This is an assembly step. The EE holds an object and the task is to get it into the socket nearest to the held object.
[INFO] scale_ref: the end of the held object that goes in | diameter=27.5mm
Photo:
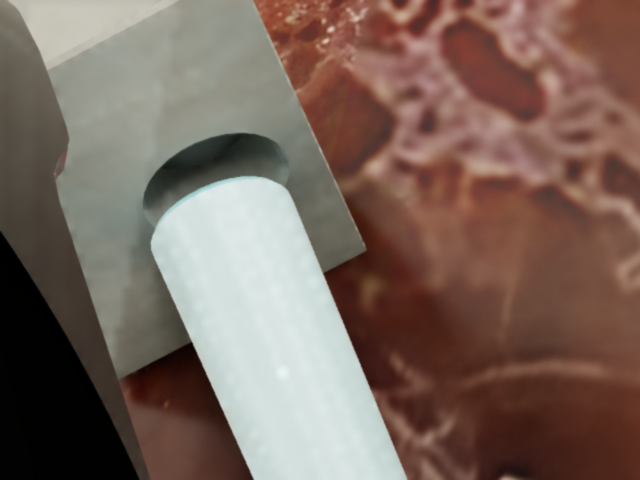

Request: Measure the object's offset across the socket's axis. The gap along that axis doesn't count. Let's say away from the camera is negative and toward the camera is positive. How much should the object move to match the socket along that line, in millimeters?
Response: +2.5 mm

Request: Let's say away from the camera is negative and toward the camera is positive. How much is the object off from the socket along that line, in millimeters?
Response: -2.5 mm

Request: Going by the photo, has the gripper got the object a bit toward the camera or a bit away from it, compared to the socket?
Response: A bit away from the camera, 2.5 mm.

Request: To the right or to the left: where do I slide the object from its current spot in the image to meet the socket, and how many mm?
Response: To the right, 1.9 mm

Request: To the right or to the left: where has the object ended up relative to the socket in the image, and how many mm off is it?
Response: To the left, 1.9 mm

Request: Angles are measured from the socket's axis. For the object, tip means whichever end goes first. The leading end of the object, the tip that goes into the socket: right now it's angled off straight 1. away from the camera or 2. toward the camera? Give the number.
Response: 2
